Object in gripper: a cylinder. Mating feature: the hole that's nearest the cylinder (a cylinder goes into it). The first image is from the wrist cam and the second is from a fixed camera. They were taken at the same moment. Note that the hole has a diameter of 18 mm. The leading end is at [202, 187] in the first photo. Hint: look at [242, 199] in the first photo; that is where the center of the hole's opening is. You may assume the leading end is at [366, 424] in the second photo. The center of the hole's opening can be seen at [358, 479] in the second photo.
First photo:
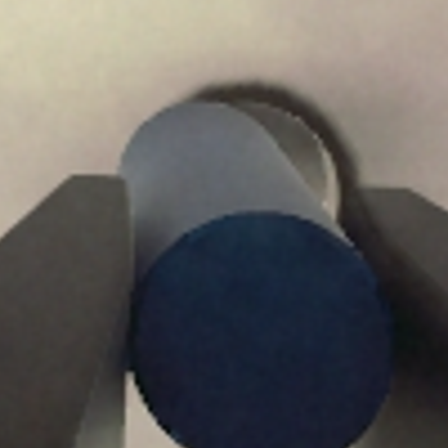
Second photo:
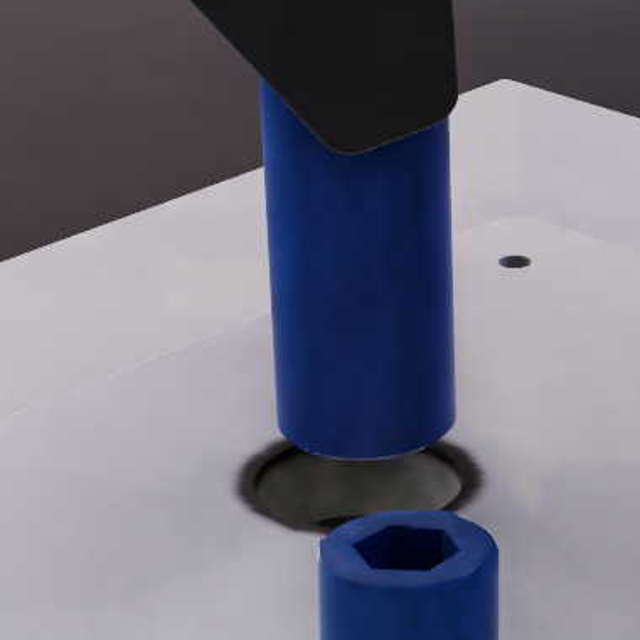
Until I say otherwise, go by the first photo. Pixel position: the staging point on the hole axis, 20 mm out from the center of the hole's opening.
[269, 247]
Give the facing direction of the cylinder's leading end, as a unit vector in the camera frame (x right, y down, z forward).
[0.03, -0.04, 1.00]
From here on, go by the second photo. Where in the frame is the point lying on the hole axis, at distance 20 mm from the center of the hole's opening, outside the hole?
[351, 268]
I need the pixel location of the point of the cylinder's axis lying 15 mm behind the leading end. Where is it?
[360, 266]
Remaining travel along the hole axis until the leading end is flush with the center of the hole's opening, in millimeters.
3 mm
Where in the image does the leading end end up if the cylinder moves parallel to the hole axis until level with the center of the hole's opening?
[367, 457]
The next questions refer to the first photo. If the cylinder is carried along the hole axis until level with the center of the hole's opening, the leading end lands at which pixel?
[199, 181]
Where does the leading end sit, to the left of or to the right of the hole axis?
left
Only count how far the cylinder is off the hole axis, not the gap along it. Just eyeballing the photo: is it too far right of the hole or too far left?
It's too far left.
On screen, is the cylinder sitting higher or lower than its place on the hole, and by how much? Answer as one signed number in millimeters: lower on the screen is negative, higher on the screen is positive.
+2 mm
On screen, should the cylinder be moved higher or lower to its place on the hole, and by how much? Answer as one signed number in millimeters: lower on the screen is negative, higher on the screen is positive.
-2 mm
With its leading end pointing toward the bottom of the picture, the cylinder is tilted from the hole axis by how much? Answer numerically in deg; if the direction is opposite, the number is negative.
0
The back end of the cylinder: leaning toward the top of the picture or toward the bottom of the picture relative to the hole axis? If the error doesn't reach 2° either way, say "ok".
ok
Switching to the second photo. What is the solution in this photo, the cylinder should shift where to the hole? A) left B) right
A
